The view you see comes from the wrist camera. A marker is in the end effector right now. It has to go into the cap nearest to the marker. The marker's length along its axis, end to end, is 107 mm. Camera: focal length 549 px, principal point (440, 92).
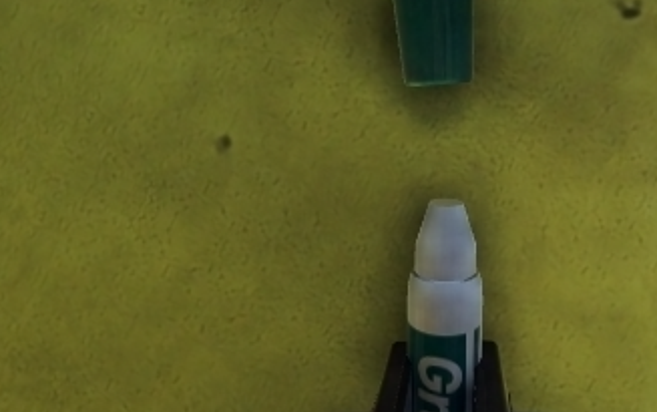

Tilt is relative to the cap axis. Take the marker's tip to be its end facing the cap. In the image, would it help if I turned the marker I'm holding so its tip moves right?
No
